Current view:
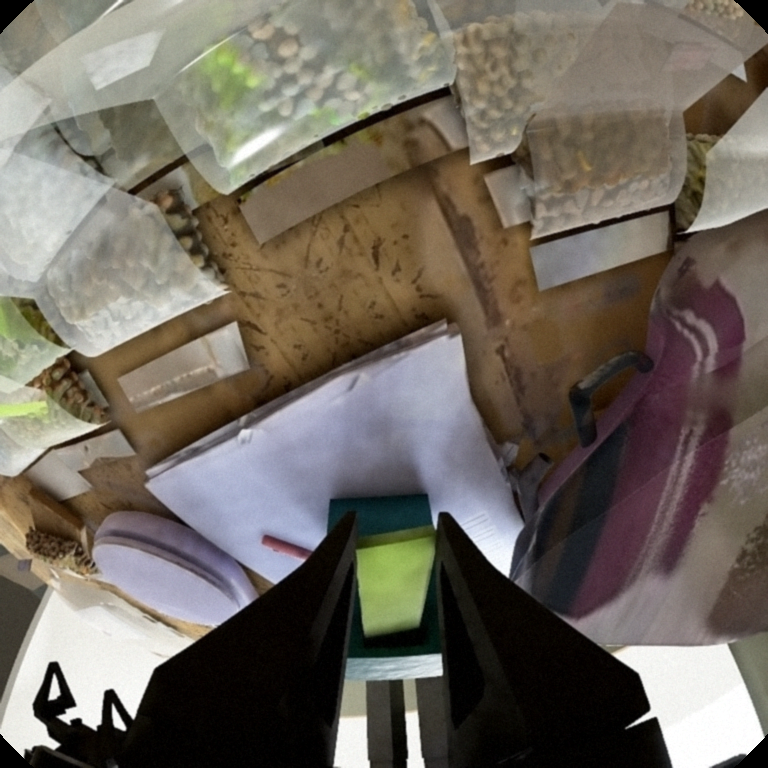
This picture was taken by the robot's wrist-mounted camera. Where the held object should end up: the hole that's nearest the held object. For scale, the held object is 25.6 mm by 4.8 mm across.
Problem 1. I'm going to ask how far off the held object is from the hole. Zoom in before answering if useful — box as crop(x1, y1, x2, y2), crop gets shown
crop(270, 520, 450, 700)
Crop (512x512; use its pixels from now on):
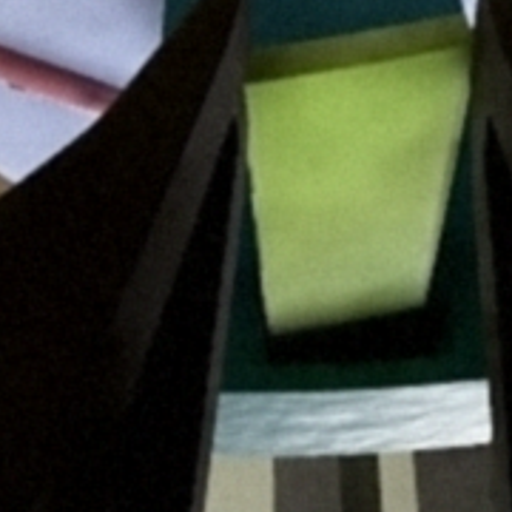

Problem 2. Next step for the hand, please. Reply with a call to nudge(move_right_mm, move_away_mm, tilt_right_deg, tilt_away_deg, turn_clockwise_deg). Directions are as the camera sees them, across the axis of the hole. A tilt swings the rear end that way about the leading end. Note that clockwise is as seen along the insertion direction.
nudge(1.9, -4.4, -1, -1, 10)

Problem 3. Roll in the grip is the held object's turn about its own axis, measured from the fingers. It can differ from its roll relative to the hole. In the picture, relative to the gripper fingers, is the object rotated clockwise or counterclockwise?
It's rotated counterclockwise.

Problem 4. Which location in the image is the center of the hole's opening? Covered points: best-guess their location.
(355, 333)

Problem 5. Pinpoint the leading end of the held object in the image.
(345, 308)

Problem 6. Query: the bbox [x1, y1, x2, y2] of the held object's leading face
[265, 280, 424, 334]

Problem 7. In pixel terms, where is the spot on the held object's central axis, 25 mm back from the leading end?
(348, 247)

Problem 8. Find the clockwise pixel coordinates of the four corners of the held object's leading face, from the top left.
(265, 310), (417, 280), (424, 304), (270, 334)

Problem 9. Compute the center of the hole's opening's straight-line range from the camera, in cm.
17.8 cm

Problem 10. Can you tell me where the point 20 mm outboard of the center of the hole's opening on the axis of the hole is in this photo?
(357, 291)

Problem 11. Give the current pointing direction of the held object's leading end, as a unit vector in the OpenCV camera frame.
[0.00, 0.87, 0.49]

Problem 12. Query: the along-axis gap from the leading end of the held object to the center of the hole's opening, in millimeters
0.8

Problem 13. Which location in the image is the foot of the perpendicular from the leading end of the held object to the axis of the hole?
(355, 332)

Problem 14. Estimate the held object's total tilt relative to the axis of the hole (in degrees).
1.2
